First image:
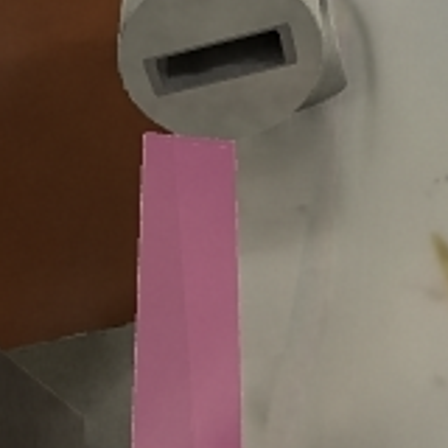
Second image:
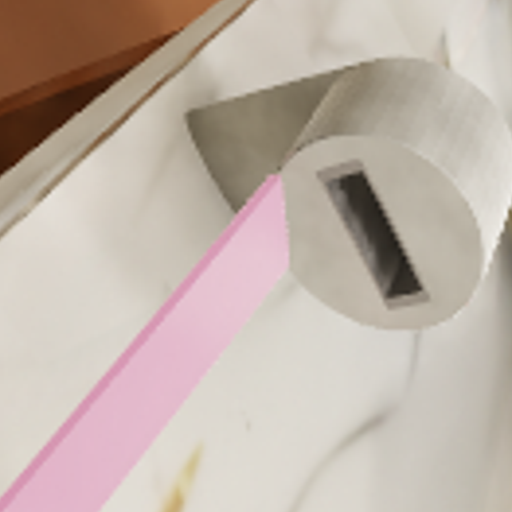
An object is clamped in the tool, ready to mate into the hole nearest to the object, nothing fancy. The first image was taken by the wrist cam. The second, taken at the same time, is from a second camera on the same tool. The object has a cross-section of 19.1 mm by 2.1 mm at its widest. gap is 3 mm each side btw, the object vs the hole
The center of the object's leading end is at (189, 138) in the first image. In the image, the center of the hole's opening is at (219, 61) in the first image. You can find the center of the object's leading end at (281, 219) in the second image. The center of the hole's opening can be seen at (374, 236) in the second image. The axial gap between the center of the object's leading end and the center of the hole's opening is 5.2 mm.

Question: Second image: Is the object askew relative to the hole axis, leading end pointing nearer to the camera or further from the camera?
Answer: Nearer
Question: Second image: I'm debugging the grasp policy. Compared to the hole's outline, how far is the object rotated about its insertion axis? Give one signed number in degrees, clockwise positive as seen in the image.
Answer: 25.9°
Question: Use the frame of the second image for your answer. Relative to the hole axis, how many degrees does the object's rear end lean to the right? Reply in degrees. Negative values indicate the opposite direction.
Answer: -4.1
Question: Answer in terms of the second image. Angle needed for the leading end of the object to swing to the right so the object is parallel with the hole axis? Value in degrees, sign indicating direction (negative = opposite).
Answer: -4.1
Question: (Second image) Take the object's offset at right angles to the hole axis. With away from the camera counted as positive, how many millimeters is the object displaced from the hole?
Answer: 4 mm
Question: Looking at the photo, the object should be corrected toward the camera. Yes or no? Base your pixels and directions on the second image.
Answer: Yes
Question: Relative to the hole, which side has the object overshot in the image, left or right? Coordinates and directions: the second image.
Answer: Left
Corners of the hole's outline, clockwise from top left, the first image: (153, 59), (278, 28), (286, 62), (165, 92)
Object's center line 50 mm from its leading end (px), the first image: (188, 340)
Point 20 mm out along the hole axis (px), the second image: (345, 293)
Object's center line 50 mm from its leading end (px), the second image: (157, 375)
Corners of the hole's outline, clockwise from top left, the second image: (323, 181), (362, 170), (423, 291), (385, 299)
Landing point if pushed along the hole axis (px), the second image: (290, 205)
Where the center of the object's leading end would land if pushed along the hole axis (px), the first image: (189, 122)
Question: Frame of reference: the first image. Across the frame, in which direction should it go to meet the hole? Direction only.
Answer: right
